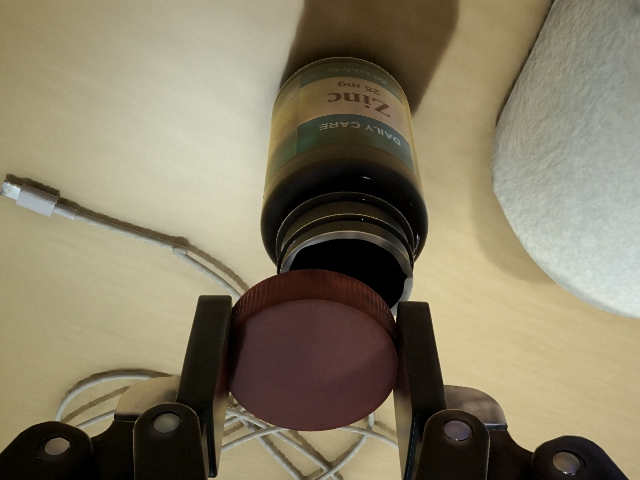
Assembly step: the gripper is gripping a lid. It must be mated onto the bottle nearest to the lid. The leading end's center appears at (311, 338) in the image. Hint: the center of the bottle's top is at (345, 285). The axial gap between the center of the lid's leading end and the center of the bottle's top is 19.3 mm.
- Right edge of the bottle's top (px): (414, 285)
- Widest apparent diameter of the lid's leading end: 172 px
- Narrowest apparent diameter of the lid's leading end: 132 px
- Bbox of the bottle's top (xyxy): [279, 232, 413, 332]
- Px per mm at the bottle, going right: 3.9
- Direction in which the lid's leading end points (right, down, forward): [0.00, -0.54, 0.84]
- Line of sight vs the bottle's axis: 42.2°
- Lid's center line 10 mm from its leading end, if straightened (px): (310, 370)
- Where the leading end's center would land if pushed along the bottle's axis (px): (312, 284)
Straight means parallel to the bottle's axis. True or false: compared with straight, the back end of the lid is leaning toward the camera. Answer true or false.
true
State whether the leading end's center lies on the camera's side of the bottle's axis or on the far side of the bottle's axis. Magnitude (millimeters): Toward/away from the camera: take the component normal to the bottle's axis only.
Camera's side, 0.3 mm
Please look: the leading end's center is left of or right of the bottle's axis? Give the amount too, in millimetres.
Left, 8.7 mm
